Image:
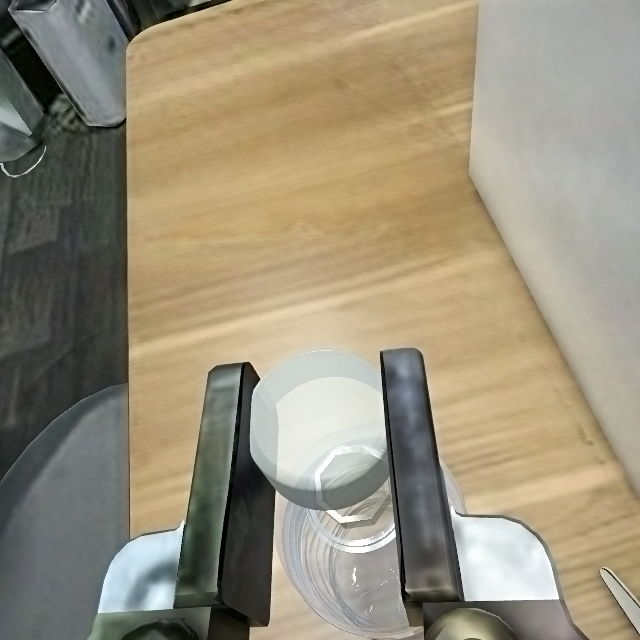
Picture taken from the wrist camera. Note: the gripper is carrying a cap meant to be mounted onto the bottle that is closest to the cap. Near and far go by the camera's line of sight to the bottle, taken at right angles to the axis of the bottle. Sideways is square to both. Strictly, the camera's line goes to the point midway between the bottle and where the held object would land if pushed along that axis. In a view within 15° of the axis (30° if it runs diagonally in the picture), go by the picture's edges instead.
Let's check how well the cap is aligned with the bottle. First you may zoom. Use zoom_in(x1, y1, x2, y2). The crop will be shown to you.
zoom_in(170, 320, 490, 640)
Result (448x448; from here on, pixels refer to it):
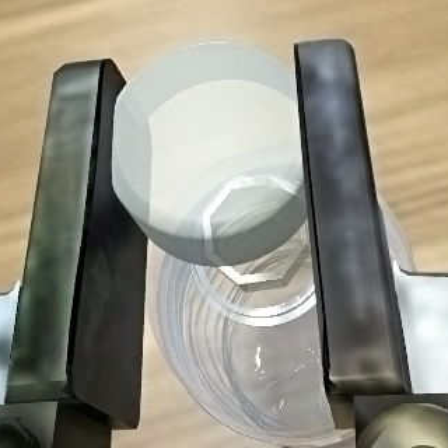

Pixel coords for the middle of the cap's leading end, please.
(222, 166)

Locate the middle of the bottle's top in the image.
(253, 228)

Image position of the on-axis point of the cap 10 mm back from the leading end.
(208, 130)

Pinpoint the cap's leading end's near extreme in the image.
(267, 255)

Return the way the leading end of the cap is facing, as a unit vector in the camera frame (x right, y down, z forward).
[0.18, 0.59, 0.79]

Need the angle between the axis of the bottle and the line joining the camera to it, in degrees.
17°

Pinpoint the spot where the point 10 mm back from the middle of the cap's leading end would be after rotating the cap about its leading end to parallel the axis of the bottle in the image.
(207, 137)

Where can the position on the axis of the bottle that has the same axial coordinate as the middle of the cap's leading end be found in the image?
(203, 128)

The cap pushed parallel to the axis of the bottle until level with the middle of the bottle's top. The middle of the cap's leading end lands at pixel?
(268, 257)

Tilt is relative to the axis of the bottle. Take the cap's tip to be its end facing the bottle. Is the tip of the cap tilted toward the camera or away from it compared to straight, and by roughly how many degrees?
Toward the camera, 4°

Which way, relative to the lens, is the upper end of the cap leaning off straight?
Away from the lens

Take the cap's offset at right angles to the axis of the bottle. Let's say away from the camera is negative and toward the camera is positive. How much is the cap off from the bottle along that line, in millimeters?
+5.8 mm
